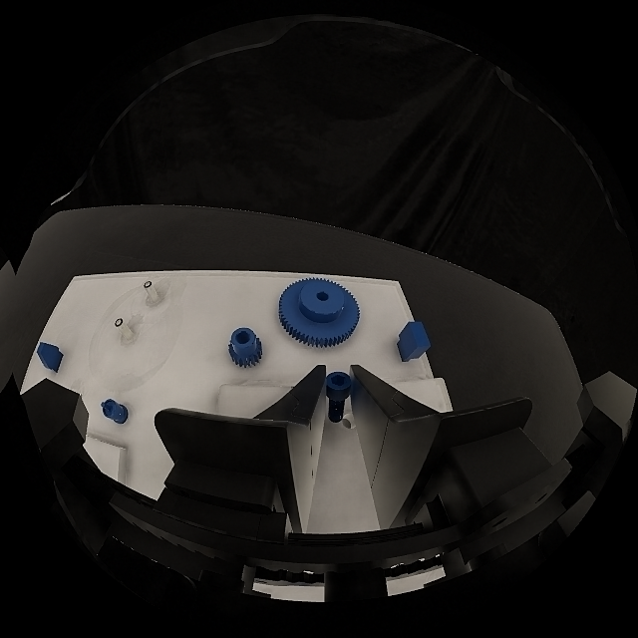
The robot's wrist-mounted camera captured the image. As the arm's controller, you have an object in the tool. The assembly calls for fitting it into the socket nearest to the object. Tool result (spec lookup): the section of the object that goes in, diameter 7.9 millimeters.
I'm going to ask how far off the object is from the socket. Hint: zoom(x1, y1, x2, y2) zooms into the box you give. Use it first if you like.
zoom(280, 360, 380, 460)
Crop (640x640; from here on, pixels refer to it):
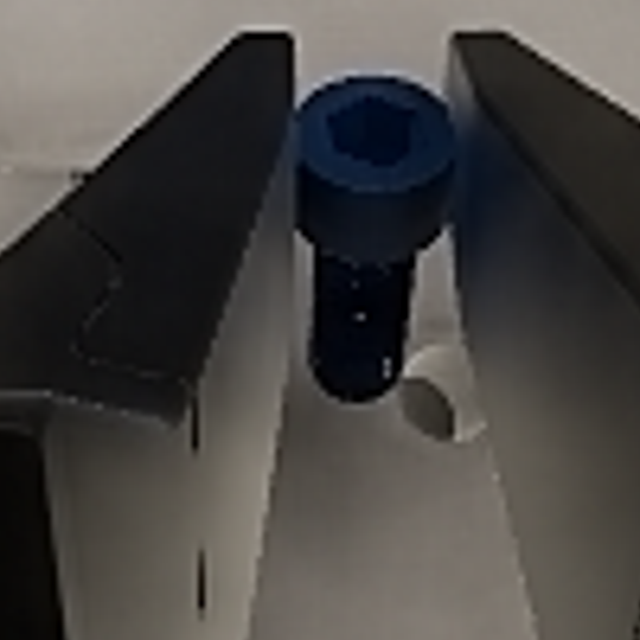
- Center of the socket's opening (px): (449, 391)
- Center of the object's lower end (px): (355, 365)
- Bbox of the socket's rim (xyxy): [400, 343, 497, 440]
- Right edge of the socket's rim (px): (498, 390)
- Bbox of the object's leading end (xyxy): [308, 329, 403, 402]
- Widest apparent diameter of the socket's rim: 100 px
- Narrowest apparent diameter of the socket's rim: 95 px
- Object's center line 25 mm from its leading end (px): (373, 157)
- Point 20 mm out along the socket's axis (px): (522, 335)
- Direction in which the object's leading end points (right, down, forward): [0.00, 0.88, 0.47]
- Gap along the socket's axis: 6 mm
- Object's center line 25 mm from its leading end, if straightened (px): (437, 282)
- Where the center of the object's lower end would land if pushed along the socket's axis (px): (341, 379)
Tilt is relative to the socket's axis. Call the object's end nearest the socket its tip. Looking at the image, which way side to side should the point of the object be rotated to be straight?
Left
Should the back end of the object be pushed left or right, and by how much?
Right, 8°
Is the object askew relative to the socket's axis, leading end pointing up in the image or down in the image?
Down
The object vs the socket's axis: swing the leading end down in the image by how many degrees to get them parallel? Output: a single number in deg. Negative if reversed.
-24
